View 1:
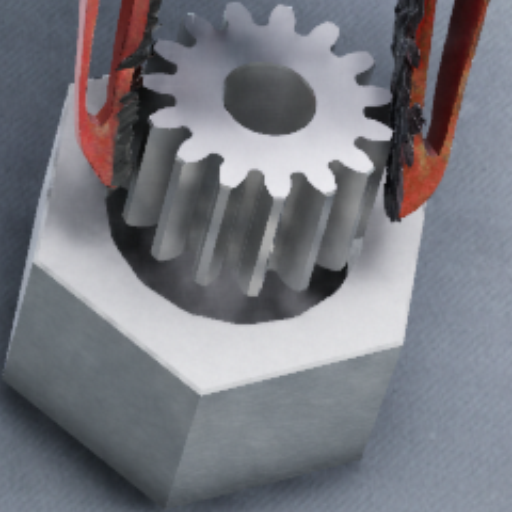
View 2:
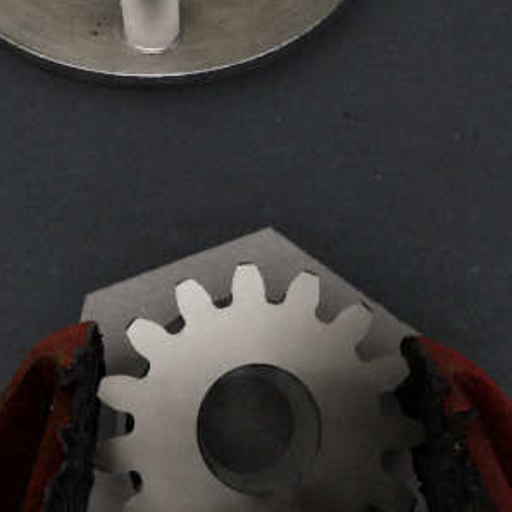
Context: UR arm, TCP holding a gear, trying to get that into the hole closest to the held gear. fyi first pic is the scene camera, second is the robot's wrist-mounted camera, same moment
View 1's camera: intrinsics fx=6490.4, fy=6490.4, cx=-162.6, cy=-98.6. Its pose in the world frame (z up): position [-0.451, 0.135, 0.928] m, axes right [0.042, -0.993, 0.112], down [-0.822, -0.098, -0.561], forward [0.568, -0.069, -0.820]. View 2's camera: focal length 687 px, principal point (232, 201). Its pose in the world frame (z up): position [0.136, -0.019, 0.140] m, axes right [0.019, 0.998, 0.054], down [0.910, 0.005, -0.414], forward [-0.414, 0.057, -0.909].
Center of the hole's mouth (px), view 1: (235, 211)
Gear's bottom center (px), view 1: (241, 196)
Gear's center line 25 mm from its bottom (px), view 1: (268, 99)
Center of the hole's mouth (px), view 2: (247, 423)
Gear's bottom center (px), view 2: (247, 423)
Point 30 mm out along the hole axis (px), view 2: (265, 394)
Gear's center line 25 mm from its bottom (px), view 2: (259, 427)
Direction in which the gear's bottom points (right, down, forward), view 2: [-0.04, 0.29, 0.96]
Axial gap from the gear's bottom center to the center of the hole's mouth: 4.0 mm
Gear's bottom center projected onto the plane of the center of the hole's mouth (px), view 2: (245, 426)
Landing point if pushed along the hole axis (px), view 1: (237, 209)
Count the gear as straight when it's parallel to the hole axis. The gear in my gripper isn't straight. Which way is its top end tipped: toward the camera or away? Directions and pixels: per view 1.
Away from the camera.
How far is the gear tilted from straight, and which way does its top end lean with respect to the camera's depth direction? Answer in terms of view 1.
8 degrees, top end away from the camera
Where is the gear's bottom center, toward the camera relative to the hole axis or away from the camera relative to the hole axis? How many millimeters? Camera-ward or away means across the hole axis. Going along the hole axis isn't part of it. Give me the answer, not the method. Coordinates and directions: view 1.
Away, 0.5 mm
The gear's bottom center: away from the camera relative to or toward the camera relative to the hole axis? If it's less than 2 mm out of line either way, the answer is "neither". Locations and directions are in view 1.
neither
